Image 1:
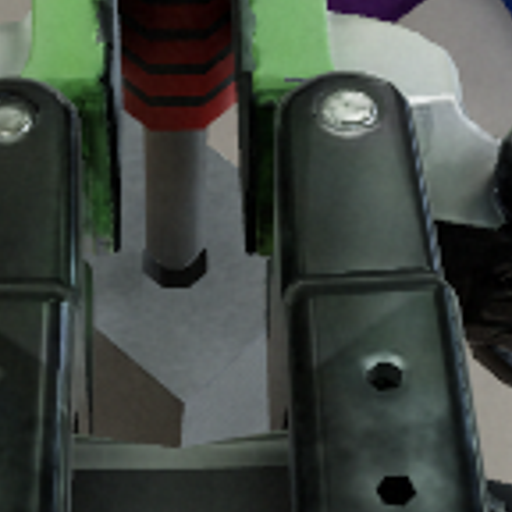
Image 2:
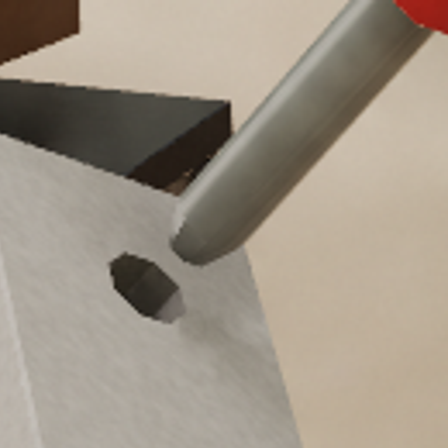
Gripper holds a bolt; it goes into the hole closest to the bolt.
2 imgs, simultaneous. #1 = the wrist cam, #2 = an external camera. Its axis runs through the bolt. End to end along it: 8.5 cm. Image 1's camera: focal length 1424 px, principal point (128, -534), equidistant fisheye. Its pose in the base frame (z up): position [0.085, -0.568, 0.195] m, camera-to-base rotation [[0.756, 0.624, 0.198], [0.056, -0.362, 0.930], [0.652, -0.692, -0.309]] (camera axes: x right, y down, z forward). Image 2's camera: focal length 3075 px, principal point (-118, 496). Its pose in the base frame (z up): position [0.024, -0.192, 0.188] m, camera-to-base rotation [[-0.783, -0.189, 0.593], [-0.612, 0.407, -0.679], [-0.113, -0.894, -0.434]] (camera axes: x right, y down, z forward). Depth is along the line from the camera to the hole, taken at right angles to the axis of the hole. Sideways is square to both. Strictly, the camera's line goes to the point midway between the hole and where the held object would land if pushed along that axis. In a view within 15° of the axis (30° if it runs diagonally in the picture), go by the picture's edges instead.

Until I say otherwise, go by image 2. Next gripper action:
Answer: Tilt the bolt's back end 3° farther from the camera, pivoting on its leading end. Move the bolt 1 mm left and 2 mm closer to the camera. Then guide it straight in.

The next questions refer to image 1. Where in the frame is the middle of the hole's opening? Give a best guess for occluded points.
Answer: (175, 261)

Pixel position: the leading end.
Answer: (175, 256)

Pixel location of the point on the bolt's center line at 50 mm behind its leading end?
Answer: (175, 36)

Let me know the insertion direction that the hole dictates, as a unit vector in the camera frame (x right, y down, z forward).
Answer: [0.00, 0.87, 0.48]

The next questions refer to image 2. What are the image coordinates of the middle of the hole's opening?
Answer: (147, 288)

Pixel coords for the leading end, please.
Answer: (187, 249)

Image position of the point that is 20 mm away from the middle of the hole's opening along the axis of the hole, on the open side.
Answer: (256, 160)

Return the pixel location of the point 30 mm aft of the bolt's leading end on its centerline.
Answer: (356, 57)

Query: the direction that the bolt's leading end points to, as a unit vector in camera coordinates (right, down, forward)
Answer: [-0.49, 0.58, 0.65]

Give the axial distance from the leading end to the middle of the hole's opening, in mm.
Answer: 5 mm

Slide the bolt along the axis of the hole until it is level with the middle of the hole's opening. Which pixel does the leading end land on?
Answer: (158, 282)

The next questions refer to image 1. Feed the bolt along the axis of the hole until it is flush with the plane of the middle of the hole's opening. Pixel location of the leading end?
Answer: (174, 274)

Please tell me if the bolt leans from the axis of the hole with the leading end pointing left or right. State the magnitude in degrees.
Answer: Right, 1°

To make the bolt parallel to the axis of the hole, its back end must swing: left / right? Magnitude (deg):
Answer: Right, 1°
